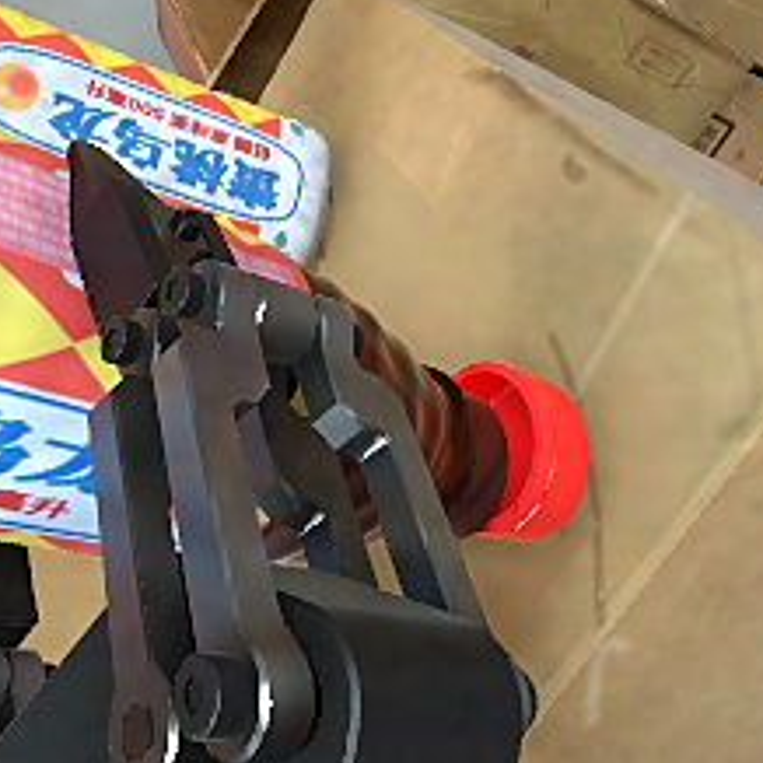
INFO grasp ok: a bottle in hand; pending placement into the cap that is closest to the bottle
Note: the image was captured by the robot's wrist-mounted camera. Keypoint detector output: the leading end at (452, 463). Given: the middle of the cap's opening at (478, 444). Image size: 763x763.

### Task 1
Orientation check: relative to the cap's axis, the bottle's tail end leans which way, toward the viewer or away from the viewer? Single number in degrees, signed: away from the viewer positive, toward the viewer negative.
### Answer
-3
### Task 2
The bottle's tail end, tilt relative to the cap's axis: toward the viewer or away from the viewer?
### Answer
Toward
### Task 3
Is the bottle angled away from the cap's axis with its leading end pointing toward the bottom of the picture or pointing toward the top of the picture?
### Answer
Down
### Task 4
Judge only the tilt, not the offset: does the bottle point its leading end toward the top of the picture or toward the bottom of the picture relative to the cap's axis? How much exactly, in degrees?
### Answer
Down, 2°
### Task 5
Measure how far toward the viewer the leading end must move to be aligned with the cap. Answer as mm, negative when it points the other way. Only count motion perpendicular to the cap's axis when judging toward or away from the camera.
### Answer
1.7
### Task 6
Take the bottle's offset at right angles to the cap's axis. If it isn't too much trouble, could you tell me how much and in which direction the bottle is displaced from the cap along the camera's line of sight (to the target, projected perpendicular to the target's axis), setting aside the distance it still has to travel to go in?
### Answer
1.7 mm away from the camera
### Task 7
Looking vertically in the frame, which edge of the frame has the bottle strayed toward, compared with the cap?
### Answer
The bottom edge
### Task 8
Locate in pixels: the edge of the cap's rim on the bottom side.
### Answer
(465, 520)
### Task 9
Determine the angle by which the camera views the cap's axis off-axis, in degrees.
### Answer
45°
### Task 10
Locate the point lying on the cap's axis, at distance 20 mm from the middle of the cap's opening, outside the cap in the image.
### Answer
(415, 428)
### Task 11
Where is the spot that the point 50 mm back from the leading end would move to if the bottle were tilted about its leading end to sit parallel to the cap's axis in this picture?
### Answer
(280, 422)
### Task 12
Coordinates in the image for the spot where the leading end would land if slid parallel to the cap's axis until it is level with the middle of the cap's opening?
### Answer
(469, 467)
